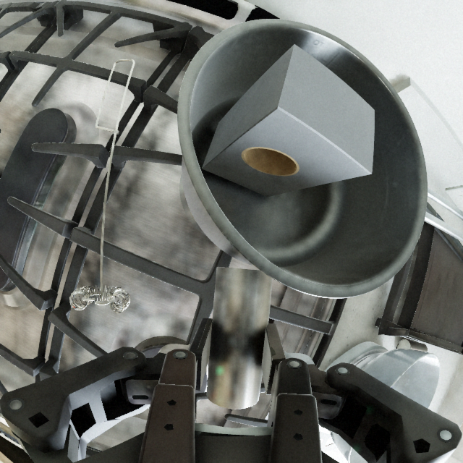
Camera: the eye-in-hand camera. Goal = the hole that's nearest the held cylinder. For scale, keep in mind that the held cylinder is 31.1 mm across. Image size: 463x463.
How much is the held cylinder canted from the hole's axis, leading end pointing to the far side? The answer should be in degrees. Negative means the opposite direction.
+1
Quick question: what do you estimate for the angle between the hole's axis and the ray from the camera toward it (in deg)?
65°
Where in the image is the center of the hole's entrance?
(270, 162)
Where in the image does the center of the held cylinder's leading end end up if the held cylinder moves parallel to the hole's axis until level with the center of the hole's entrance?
(274, 163)
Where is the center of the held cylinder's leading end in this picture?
(244, 269)
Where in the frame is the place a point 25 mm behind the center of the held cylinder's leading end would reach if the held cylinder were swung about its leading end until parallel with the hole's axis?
(232, 311)
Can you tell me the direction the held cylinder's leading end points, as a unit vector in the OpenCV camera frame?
[0.09, -0.98, 0.16]
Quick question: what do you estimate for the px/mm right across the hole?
1.7
